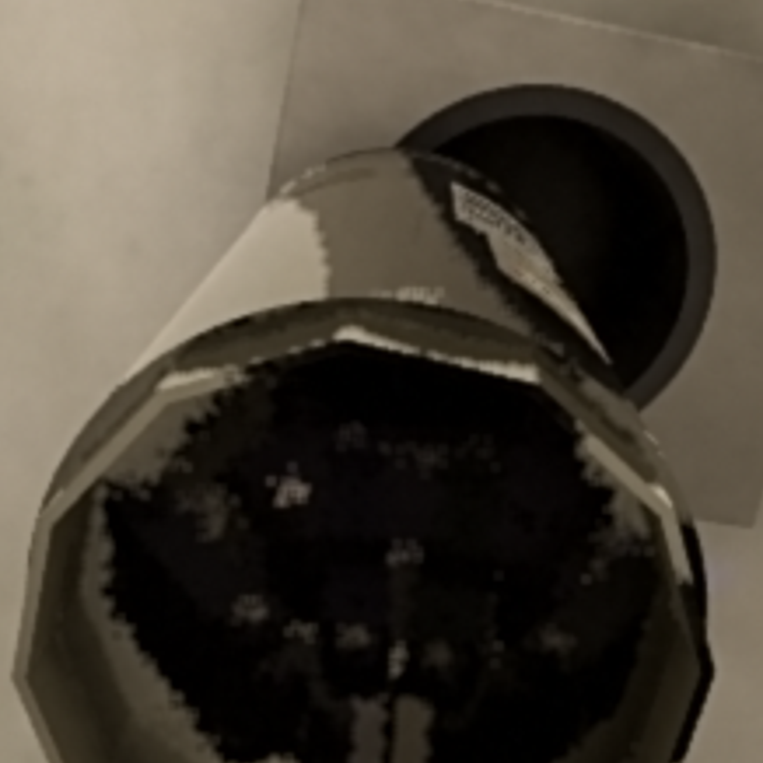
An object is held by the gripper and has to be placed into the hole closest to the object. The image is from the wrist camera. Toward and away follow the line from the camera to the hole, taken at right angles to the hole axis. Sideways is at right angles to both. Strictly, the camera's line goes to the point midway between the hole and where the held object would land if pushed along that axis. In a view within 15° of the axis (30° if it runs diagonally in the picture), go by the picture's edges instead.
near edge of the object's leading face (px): (311, 167)
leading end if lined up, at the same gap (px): (535, 285)
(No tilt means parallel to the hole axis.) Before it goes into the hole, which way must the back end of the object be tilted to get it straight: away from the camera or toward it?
The back end must be tilted 3° away from the camera.
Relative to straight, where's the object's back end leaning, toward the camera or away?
It's leaning toward the camera.
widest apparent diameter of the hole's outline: 326 px
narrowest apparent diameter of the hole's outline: 306 px
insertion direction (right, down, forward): [-0.07, -0.25, 0.97]
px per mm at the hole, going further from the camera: 4.1
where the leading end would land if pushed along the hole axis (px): (388, 303)
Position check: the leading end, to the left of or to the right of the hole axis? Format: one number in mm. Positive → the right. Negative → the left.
-31
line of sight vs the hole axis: 19°
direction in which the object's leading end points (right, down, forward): [0.03, -0.24, 0.97]
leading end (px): (390, 311)
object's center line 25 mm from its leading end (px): (387, 345)
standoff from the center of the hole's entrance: 7 mm
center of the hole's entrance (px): (529, 277)
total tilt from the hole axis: 6°
